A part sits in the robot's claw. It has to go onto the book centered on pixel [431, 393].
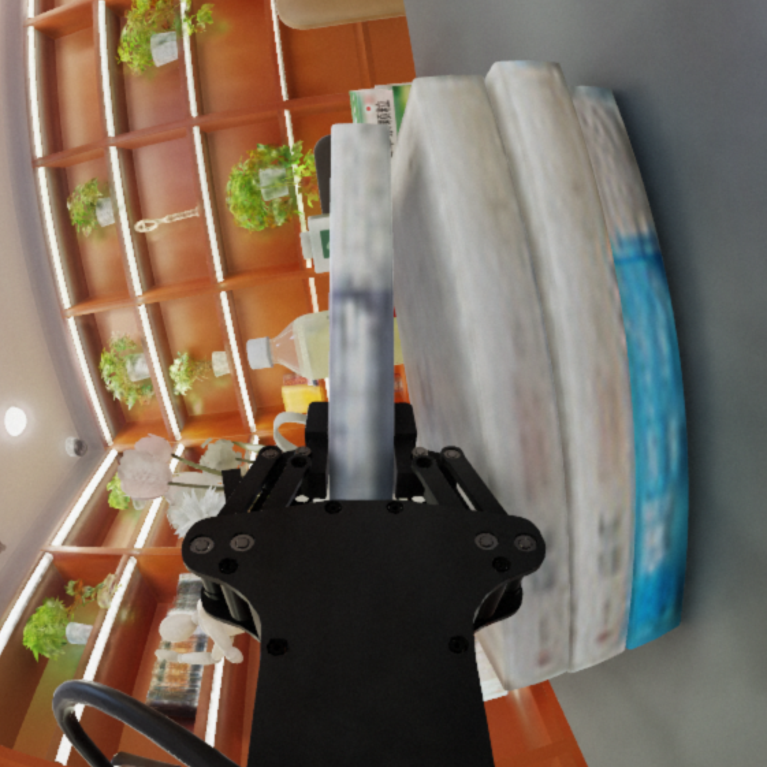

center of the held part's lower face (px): [378, 418]
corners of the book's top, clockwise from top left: [413, 77], [505, 692], [431, 548], [377, 209]
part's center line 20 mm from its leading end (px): [338, 419]
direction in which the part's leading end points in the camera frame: [1.00, 0.00, 0.00]
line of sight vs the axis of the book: 79°
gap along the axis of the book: 26 mm
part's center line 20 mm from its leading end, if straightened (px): [339, 425]
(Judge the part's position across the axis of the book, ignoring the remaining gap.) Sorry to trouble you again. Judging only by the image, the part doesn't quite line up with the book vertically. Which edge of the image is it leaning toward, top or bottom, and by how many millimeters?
Bottom, 8 mm
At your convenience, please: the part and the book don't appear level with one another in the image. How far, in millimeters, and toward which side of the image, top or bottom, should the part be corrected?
Toward the top, 8 mm
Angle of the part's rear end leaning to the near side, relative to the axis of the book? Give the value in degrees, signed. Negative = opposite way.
0
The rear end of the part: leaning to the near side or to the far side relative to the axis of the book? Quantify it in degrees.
0°
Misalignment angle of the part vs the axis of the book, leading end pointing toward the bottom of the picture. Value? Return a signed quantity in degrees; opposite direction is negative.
+9
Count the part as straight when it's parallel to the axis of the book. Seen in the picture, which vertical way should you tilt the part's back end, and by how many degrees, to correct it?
Down, 9°
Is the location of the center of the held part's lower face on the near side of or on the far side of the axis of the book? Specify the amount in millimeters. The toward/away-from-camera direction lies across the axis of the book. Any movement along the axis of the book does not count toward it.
Hard to tell from this view: probably between 8 mm to the far side and 23 mm to the far side. A closer look or another angle would help.
